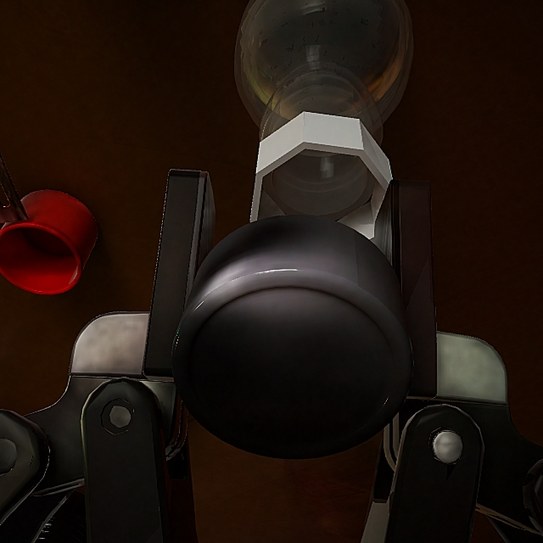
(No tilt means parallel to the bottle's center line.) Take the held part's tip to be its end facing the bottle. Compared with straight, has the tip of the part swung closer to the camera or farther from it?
farther

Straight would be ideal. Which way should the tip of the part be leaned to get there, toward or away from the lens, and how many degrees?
Toward the lens, 6°

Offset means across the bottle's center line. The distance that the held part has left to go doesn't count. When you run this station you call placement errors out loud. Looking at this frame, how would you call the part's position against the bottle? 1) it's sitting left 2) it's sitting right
1
